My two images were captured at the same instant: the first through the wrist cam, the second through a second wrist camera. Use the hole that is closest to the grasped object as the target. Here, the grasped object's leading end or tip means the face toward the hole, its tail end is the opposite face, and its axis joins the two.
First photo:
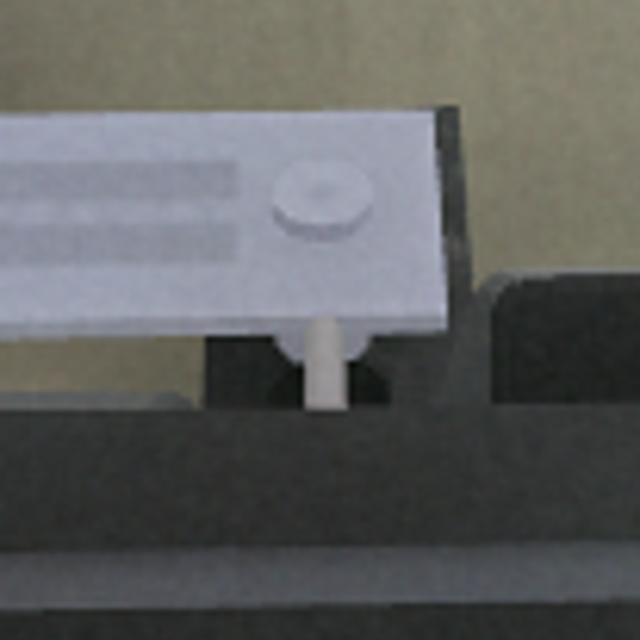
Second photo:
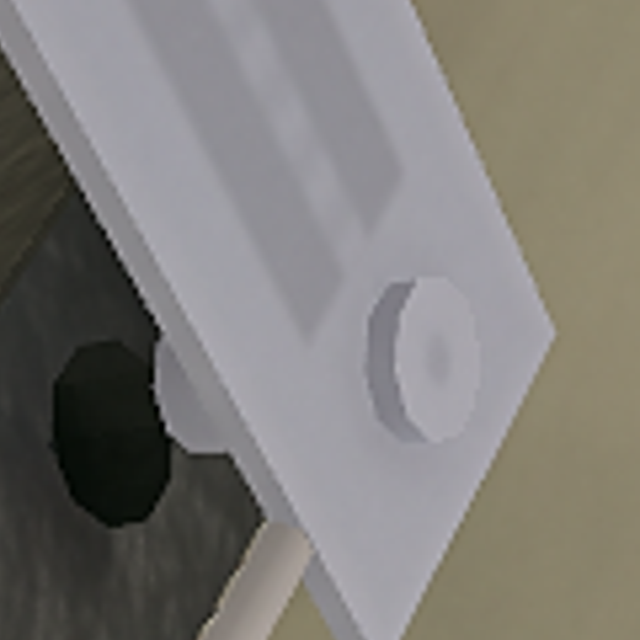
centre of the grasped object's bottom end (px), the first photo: (323, 335)
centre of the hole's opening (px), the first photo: (327, 400)
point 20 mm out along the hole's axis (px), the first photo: (296, 157)
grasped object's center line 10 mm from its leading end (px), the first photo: (322, 215)
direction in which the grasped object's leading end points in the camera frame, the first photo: [-0.01, 0.83, 0.56]
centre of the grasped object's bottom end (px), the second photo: (196, 380)
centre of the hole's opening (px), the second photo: (113, 434)
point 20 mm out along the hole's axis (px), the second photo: (510, 368)
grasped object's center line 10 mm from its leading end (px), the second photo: (397, 363)
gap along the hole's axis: 3 mm
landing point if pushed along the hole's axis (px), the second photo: (140, 390)
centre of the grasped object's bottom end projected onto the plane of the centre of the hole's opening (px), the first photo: (327, 371)
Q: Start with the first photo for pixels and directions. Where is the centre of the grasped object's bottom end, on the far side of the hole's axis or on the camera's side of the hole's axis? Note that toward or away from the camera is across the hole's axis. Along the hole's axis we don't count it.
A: far side
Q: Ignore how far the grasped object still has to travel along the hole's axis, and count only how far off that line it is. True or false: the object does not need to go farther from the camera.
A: True
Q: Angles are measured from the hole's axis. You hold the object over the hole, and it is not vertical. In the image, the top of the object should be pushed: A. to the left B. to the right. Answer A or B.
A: A
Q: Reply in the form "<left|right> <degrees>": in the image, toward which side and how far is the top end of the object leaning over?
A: right 5
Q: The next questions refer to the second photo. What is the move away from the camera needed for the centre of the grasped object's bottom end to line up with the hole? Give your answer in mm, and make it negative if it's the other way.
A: -2
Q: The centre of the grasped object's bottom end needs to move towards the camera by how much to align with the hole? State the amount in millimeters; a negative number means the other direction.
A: 2
